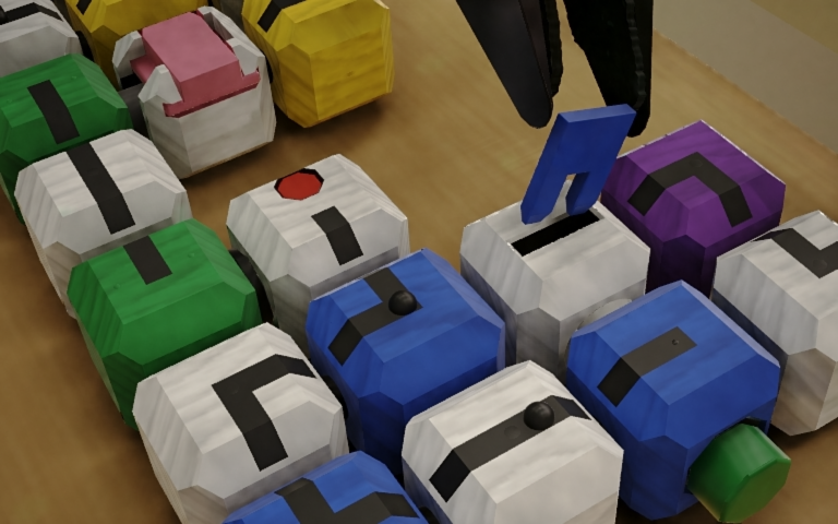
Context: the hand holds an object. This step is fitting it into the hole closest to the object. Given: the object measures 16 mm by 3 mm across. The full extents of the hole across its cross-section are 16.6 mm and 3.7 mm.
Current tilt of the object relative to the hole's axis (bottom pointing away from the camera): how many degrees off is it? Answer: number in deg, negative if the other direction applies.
-9
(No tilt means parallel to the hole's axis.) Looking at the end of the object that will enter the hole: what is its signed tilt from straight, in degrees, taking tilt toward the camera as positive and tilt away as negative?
9°
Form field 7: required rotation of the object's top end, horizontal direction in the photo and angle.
Left, 18°
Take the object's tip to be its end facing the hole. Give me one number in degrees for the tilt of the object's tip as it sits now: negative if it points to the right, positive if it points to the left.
+18°
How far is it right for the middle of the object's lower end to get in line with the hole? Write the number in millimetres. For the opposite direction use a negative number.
0.5
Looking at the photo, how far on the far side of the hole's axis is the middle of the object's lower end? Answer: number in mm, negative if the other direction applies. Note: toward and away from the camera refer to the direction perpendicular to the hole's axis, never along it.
-0.4
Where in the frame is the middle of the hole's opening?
(555, 229)
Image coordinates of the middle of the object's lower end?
(553, 217)
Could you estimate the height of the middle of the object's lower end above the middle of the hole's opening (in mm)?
3.2 mm
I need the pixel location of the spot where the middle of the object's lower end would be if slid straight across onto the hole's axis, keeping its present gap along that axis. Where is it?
(556, 216)
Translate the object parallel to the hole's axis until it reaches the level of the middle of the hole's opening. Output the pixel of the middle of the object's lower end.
(552, 230)
